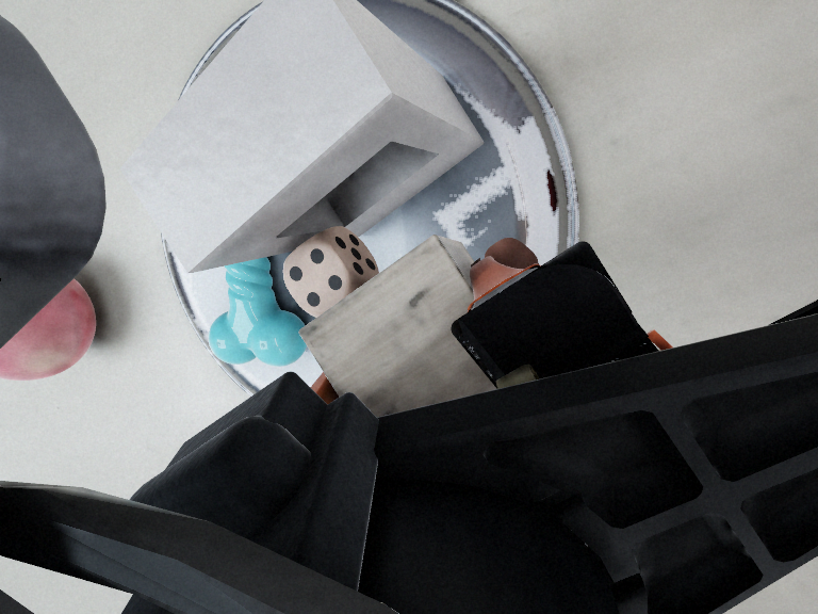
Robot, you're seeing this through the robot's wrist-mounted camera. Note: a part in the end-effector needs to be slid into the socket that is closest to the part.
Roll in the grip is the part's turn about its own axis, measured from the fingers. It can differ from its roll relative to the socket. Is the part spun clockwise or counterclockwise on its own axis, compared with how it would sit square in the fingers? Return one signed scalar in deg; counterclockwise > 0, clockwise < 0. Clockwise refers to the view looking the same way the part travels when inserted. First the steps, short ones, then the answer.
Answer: Across its leading end, its midline runs from x=331, y=320 to x=450, y=237
Square in the fingers, that would run from x=332, y=320 to x=449, y=237
So it's rolled about 2° clockwise
Answer: -2
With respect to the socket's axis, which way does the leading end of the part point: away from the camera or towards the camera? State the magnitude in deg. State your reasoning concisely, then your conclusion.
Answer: If it were straight, the part would be seen about 87° from end-on
It's seen about 83° from end-on
Its rear end leans 87 - 83 = 4° towards the camera, so its leading end points away from the camera
Answer: Away, 4 degrees
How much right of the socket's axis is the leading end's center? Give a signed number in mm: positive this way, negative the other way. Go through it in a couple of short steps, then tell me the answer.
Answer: Leading end at x=388, y=280, socket at x=363, y=192
Gap along the axis ≈ 32.3 mm
Pushed straight in, it lands at x=333, y=195
Its miss has a component of 26.1 px left
Scale that way ≈ 2.95 px/mm
Offset = 26.1 / 2.95 = 8.8 mm
Answer: -8.8
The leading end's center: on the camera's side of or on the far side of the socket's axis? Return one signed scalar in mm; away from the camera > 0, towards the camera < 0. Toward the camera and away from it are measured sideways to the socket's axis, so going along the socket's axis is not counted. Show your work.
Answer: Leading end at x=388, y=280, socket at x=363, y=192
Gap along the axis ≈ 32.3 mm
Pushed straight in, it lands at x=333, y=195
Its miss has a component of 14.0 px towards the camera
Scale that way ≈ 0.76 px/mm
Offset = 14.0 / 0.76 = 18.4 mm
Answer: -18.4
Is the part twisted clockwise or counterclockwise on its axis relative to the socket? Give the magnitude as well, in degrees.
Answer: Clockwise, 9 degrees
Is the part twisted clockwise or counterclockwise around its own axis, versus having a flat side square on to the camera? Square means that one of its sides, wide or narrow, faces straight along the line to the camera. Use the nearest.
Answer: Counterclockwise
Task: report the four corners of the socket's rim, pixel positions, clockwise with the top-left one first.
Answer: x=273, y=238, x=391, y=141, x=439, y=154, x=344, y=227
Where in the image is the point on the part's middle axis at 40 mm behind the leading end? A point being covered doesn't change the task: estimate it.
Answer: x=456, y=386
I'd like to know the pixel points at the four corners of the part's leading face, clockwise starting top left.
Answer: x=296, y=331, x=434, y=232, x=461, y=240, x=357, y=312
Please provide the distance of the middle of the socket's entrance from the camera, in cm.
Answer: 17.1 cm
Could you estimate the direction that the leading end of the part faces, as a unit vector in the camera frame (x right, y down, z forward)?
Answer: [-0.54, -0.84, 0.06]
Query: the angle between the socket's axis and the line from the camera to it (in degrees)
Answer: 76 degrees
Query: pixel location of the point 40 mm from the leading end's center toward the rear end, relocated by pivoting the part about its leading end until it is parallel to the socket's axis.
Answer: x=455, y=385
